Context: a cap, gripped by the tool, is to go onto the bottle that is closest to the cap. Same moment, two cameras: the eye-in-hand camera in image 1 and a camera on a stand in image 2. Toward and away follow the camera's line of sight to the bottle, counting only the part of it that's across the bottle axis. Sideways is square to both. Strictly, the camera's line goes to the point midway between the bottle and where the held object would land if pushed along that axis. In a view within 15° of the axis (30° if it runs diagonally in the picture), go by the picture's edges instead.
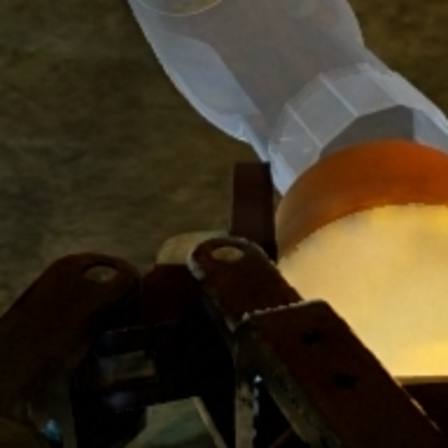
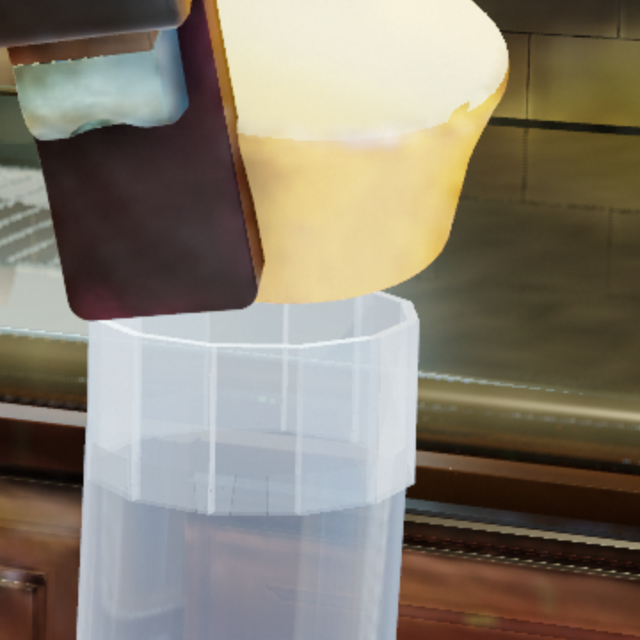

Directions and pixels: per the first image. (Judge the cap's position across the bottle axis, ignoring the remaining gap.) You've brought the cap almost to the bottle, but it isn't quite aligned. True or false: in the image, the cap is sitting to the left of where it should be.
True

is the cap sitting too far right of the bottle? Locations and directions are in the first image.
no

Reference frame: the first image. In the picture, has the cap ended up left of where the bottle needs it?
Yes

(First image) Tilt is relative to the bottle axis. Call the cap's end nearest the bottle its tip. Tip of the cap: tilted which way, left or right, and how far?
18° to the right

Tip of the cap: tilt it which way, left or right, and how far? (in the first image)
18° to the left
